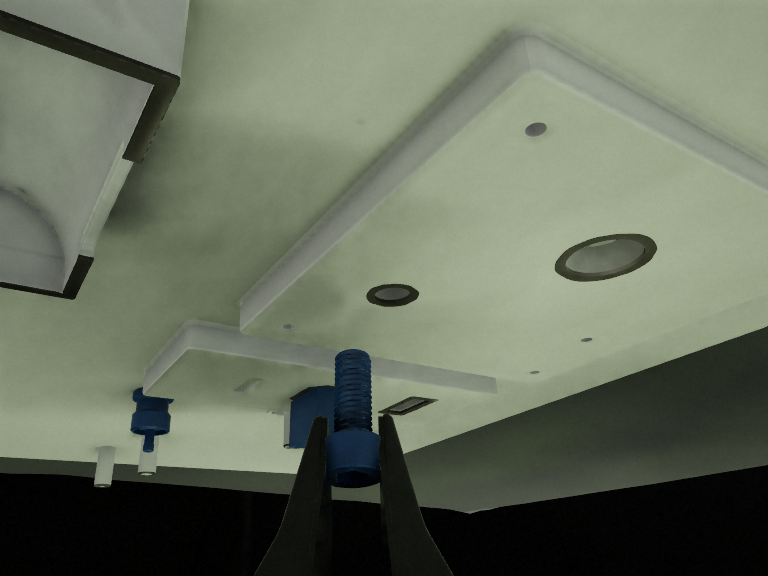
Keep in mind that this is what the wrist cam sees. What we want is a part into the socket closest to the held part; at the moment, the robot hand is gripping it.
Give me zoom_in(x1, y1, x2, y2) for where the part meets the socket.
zoom_in(220, 230, 490, 500)
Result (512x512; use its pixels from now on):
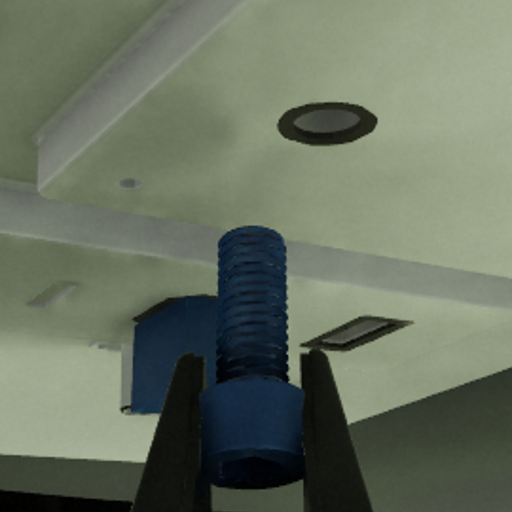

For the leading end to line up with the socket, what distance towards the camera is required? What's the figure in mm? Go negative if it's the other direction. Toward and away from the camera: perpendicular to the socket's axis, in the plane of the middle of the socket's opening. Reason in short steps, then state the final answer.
Leading end at (252, 243), socket at (327, 124)
Gap along the axis ≈ 15.3 mm
Pushed straight in, it lands at (248, 129)
Its miss has a component of 1.6 px further from the camera
Scale that way ≈ 3.35 px/mm
Offset = 1.6 / 3.35 = 0.5 mm
Final answer: 0.5

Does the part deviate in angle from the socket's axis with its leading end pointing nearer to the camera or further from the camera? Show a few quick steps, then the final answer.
If it were straight, the part would be seen about 70° from end-on
It's seen about 60° from end-on
Its rear end leans 70 - 60 = 10° nearer to the camera, so its leading end points further from the camera
Final answer: further
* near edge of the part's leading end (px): (250, 225)
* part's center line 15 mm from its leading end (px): (252, 357)
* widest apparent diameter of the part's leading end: 68 px
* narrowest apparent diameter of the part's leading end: 34 px
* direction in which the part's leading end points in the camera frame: [-0.03, -0.80, 0.59]
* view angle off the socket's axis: 65°
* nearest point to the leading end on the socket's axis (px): (334, 237)
